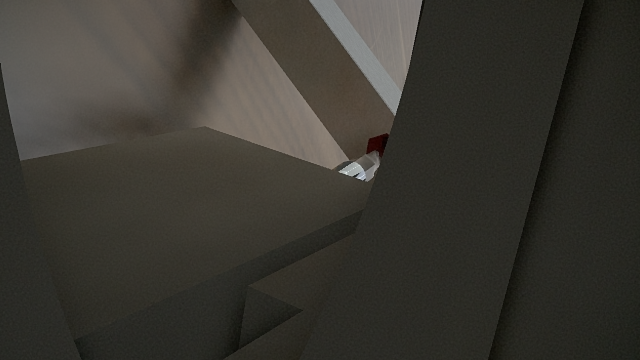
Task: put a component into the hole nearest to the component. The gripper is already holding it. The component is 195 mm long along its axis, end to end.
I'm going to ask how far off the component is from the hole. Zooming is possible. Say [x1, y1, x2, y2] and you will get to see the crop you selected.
[330, 110, 430, 210]
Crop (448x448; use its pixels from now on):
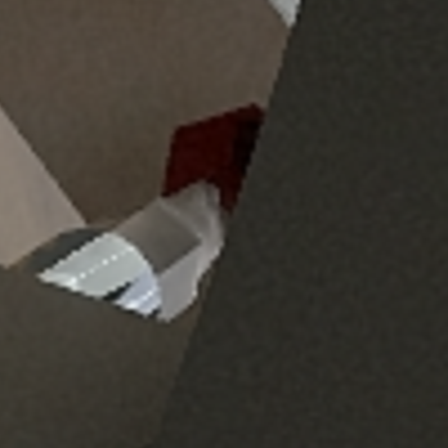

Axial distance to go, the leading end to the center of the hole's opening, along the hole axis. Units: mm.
1.7 mm

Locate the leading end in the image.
(213, 211)

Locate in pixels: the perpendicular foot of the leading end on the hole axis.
(231, 194)

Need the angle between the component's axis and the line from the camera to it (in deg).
20.4°

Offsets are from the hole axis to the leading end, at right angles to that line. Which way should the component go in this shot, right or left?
It should go right.

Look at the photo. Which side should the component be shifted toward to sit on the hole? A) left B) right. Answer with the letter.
B

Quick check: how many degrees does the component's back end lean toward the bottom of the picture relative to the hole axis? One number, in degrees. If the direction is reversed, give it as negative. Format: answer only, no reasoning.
-0.5

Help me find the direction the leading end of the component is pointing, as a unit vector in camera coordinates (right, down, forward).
[0.36, -0.24, 0.90]

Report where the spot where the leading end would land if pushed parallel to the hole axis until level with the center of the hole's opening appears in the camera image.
(220, 205)

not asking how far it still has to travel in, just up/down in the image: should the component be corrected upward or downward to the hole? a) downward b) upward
b

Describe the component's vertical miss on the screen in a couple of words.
Too far down

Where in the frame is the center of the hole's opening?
(238, 188)
